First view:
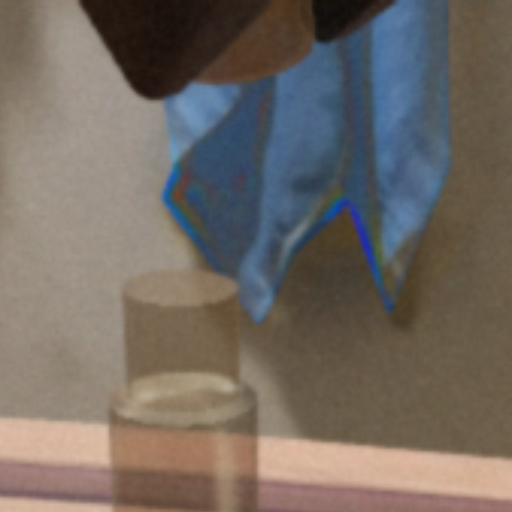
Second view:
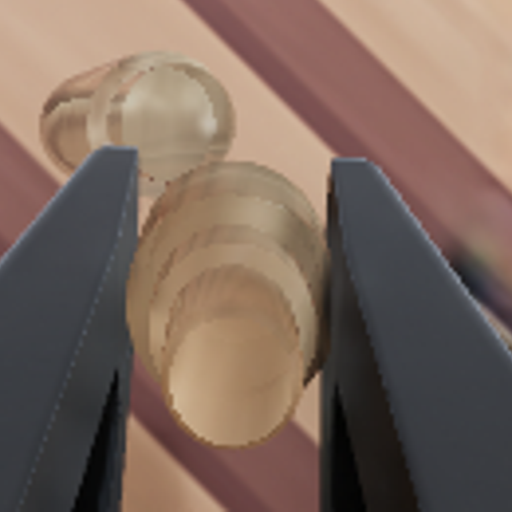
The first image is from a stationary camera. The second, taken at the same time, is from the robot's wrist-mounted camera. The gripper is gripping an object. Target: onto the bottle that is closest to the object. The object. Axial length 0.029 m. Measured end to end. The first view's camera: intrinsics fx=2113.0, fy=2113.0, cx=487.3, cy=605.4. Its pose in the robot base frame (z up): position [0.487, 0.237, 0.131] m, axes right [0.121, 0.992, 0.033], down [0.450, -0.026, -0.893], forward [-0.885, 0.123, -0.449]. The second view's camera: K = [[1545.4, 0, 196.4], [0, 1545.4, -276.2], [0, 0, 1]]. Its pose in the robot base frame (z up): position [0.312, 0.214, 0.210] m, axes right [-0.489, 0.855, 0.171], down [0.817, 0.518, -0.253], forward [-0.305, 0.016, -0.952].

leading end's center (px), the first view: (231, 46)
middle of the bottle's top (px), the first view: (180, 287)
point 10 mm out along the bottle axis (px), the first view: (176, 179)
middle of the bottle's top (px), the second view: (178, 123)
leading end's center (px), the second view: (233, 257)
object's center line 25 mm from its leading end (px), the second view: (230, 359)
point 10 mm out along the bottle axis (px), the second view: (198, 122)
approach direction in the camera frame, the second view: [-0.17, 0.25, 0.95]
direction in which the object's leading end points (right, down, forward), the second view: [0.03, 0.11, 0.99]
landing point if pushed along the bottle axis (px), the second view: (181, 237)
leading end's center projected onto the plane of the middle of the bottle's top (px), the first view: (237, 316)
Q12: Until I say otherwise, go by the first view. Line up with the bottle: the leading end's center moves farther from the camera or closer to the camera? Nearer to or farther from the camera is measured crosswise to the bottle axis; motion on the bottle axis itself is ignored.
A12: farther
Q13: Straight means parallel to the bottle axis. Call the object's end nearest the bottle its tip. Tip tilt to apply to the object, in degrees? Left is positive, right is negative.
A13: +6°
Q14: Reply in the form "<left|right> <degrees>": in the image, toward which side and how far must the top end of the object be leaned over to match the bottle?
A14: right 6
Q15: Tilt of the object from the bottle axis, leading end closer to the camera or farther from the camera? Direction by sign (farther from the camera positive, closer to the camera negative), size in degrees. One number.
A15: 13
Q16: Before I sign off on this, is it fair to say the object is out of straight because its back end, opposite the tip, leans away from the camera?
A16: No
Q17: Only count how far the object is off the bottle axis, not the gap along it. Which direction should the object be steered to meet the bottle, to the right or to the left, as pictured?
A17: It should be steered to the left.
